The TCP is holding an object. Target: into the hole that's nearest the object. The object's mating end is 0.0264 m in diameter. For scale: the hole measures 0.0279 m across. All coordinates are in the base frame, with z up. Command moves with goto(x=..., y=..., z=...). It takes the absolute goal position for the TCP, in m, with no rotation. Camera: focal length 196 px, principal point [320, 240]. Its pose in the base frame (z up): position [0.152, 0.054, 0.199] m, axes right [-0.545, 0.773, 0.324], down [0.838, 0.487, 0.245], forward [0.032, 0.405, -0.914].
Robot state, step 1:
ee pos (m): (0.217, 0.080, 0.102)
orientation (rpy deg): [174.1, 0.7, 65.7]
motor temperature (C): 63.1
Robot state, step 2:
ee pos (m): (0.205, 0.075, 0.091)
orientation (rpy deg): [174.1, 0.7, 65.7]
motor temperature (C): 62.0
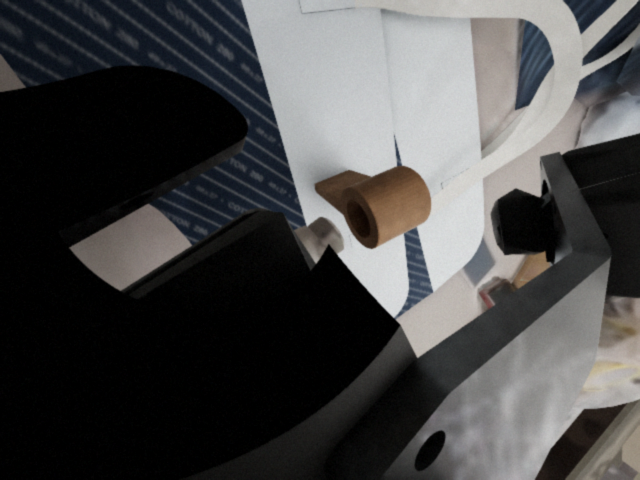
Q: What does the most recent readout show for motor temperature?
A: 62.0 C
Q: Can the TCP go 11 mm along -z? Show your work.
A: Now at (0.205, 0.075, 0.091)
Move by (0.000, 0.000, -0.011)
x: 0.205 + 0.000 = 0.205
y: 0.075 + 0.000 = 0.075
z: 0.091 - 0.011 = 0.080
=> goto(x=0.205, y=0.075, z=0.080)
